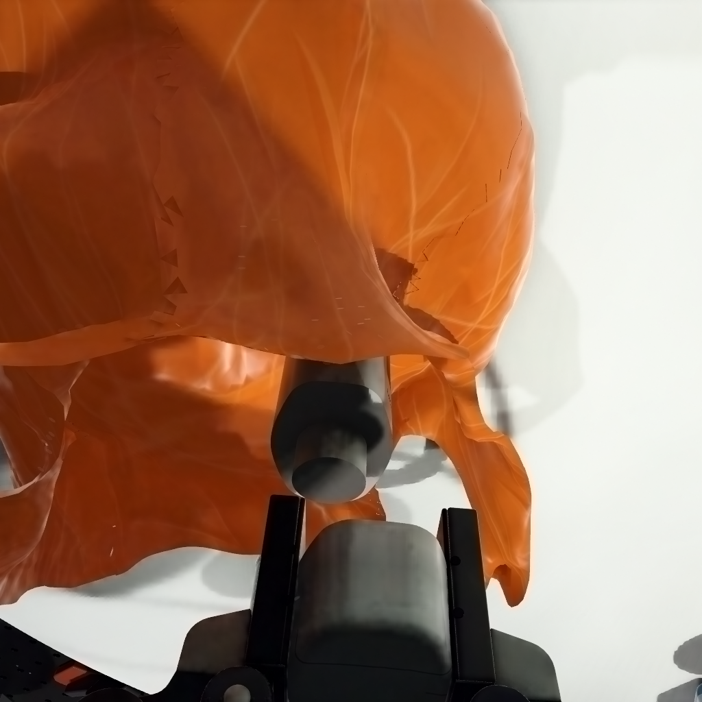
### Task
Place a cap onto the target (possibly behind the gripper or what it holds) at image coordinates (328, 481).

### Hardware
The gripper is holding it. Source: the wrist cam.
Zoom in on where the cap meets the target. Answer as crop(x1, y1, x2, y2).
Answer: crop(220, 322, 600, 702)
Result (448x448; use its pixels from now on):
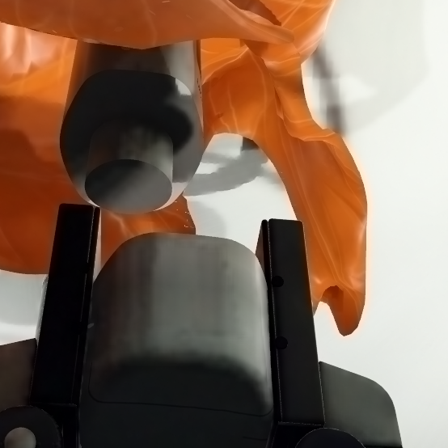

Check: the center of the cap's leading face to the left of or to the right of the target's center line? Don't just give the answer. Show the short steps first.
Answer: Leading end at [177, 311], target at [128, 188]
Gap along the axis ≈ 32.3 mm
Pushed straight on, it lands at [179, 167]
Its miss has a component of 50.4 px to the right
Scale that way ≈ 4.91 px/mm
Offset = 50.4 / 4.91 = 10.3 mm
Answer: right

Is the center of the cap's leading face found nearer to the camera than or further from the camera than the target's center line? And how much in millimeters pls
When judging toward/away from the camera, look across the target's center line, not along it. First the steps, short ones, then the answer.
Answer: Leading end at [177, 311], target at [128, 188]
Gap along the axis ≈ 32.3 mm
Pushed straight on, it lands at [179, 167]
Its miss has a component of 23.7 px nearer to the camera
Scale that way ≈ 3.19 px/mm
Offset = 23.7 / 3.19 = 7.4 mm
Answer: 7.4 mm nearer

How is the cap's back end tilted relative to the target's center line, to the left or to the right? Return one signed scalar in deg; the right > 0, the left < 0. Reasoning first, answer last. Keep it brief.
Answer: Leading end at [177, 311]
20 mm back along its center line: [174, 429]
If it were straight, that would be at [175, 429]
The difference has a component of 1.3 px to the left
At about 6.52 px/mm, that's 1.3 / 6.52 = 0.2 mm
Its back end leans asin(0.2 / 20) = 1° that way, so its leading end points to the right
Answer: -1

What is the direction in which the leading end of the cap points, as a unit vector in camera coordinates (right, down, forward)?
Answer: [0.05, -0.65, 0.76]

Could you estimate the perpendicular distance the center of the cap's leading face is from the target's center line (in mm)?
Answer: 12.7
